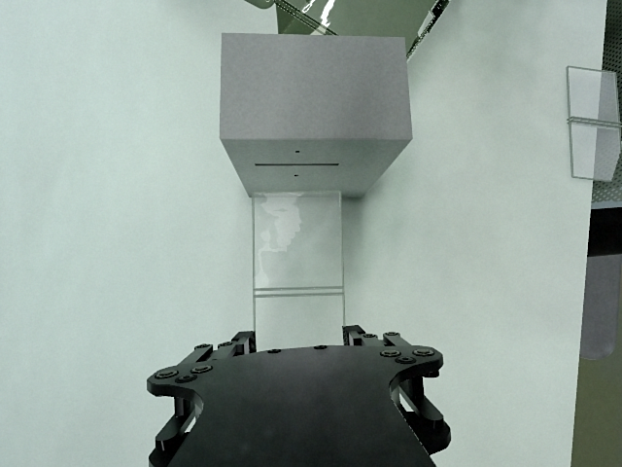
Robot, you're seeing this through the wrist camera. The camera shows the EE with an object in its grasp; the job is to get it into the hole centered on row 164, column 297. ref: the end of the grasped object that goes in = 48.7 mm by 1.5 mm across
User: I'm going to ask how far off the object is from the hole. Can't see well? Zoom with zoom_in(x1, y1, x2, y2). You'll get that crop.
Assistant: zoom_in(150, 110, 450, 410)
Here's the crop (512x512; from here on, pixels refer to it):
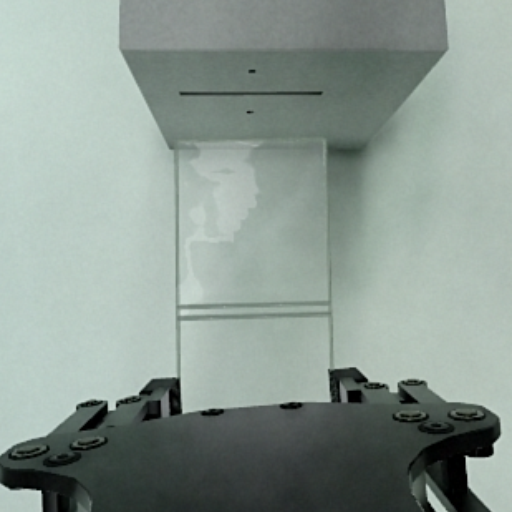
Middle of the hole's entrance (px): x=251, y=93
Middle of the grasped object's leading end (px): x=251, y=138
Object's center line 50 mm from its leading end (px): x=254, y=296
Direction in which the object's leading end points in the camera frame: [-0.02, -1.00, 0.07]
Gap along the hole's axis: 20 mm
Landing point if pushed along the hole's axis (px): x=249, y=77
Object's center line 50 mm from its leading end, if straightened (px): x=254, y=296
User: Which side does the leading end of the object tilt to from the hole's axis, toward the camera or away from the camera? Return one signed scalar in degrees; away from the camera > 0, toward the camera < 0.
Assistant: -5
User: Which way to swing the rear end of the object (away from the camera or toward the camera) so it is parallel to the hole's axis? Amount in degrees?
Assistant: Toward, 5°
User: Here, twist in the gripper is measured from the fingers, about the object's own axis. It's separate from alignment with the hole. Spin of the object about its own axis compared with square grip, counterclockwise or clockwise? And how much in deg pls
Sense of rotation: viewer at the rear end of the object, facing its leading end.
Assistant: Clockwise, 1°
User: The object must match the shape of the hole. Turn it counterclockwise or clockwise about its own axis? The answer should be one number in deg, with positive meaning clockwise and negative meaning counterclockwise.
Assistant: 1
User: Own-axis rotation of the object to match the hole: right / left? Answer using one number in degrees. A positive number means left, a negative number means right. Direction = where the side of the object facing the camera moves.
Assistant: -1
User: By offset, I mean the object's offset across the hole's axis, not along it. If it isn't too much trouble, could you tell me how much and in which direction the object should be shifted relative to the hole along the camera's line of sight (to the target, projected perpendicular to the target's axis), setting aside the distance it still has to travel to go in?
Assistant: 14 mm away from the camera
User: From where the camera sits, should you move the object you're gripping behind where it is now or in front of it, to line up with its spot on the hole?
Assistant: Behind
